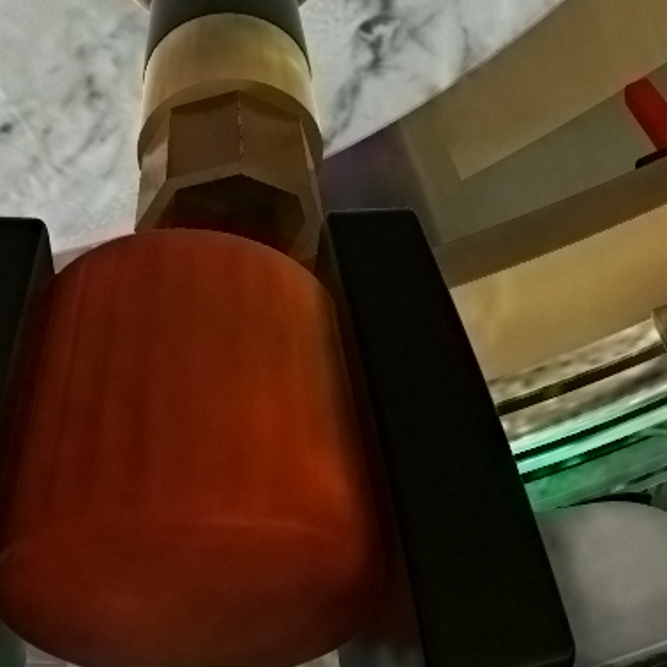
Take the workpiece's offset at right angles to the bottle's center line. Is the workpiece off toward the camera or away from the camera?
toward the camera
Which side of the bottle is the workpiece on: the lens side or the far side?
the lens side
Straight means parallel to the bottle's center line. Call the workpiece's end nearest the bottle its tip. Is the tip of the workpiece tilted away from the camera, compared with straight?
Yes
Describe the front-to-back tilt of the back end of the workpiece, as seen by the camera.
Leaning toward the camera
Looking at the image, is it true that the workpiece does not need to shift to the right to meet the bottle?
No
